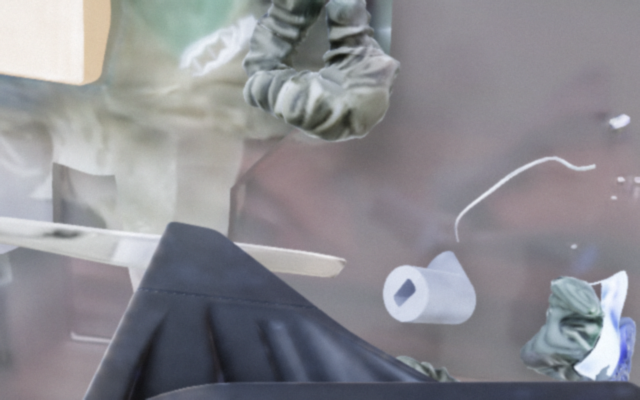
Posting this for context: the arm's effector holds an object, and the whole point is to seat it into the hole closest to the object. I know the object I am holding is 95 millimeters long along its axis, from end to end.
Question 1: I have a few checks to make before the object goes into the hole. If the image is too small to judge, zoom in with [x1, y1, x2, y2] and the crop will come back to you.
[250, 190, 450, 390]
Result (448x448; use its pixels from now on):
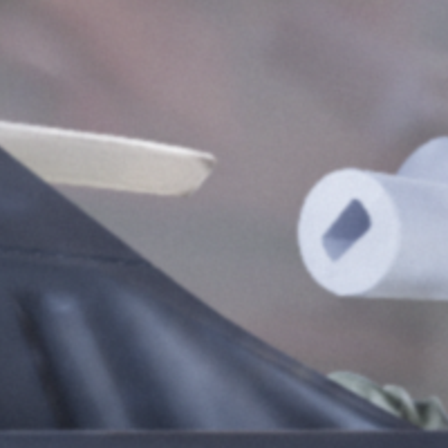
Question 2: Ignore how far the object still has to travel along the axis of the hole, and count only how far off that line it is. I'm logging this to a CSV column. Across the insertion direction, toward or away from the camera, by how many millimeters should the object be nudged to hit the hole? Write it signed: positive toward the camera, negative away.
3
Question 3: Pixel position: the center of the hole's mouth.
(345, 231)
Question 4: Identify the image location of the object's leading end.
(208, 174)
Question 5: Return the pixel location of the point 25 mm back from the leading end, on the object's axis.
(42, 156)
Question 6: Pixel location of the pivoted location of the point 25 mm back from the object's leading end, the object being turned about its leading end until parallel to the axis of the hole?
(42, 150)
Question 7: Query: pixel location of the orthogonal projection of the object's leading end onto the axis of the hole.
(218, 217)
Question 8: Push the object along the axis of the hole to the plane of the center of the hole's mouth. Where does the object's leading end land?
(334, 193)
